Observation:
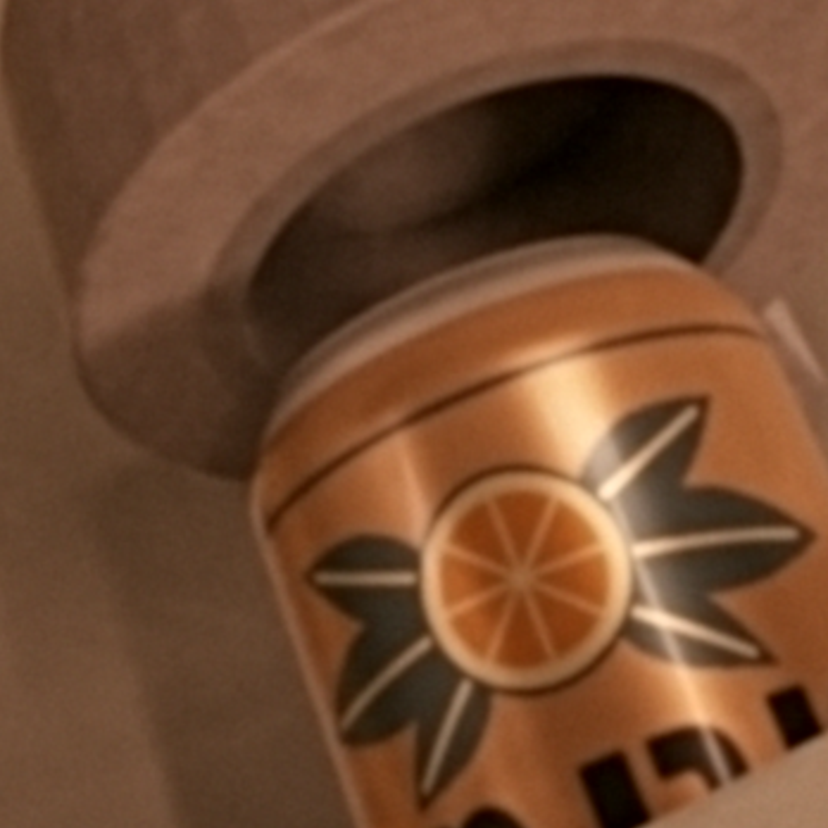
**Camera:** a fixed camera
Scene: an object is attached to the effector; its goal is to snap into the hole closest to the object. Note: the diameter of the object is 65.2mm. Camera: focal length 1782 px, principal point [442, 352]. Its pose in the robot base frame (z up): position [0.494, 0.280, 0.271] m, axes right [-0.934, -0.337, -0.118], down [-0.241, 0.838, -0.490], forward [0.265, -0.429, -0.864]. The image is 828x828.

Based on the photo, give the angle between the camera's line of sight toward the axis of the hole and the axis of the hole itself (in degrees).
58°

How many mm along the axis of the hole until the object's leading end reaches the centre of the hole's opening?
9.3 mm

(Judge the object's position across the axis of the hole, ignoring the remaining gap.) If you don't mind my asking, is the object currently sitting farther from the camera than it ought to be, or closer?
farther

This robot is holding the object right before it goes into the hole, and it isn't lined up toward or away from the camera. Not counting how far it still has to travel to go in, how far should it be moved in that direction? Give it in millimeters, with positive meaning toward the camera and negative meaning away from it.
+1.2 mm

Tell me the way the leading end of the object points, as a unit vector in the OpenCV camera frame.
[-0.35, -0.87, 0.34]

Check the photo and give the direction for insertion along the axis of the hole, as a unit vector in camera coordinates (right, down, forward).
[-0.32, -0.80, 0.50]

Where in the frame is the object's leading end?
[473, 345]

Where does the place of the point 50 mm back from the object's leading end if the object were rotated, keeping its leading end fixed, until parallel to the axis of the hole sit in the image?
[624, 712]

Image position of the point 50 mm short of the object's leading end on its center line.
[629, 728]

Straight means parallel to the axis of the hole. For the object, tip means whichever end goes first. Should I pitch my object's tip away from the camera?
Yes.

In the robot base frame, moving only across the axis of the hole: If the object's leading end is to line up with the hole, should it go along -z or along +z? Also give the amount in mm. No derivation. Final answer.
+z, 2.0 mm

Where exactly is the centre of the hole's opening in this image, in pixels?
[499, 259]

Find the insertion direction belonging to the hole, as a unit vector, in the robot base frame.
[0.63, -0.78, 0.00]

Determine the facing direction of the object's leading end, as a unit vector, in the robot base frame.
[0.63, -0.76, 0.18]

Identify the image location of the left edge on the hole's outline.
[257, 361]

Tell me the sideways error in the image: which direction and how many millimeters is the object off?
Left, 7.1 mm

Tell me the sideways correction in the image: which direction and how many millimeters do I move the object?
Right, 7.1 mm

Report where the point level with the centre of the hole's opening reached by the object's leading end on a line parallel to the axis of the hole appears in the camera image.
[449, 285]
